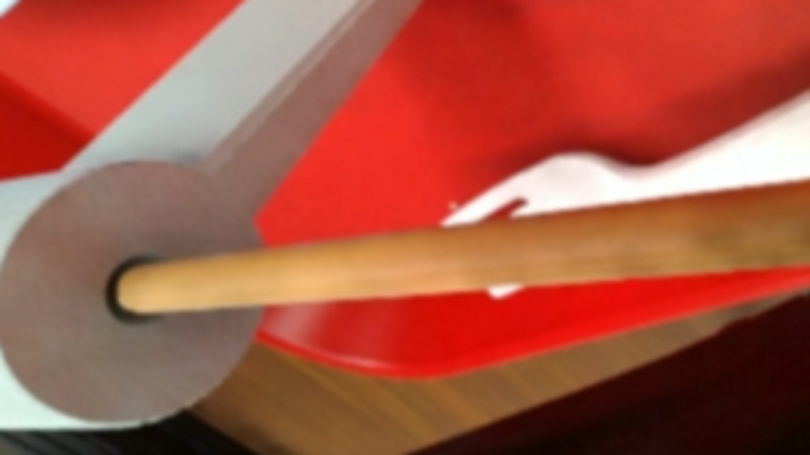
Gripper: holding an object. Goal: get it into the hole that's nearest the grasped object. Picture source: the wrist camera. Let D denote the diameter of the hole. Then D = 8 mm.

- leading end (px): [137, 289]
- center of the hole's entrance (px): [144, 289]
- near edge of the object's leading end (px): [112, 291]
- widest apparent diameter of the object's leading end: 52 px
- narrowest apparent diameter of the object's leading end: 45 px
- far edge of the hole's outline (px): [181, 286]
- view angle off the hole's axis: 29.1 deg
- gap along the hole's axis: 2.4 mm
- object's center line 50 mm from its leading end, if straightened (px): [461, 260]
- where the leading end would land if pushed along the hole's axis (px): [124, 290]

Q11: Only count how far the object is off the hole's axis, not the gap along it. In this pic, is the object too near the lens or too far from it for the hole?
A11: Too near

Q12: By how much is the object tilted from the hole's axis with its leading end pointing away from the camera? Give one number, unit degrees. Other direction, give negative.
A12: -0.5

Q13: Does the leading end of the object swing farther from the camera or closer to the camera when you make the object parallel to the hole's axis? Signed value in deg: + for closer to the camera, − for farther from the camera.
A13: -0.5
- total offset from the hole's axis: 2.0 mm
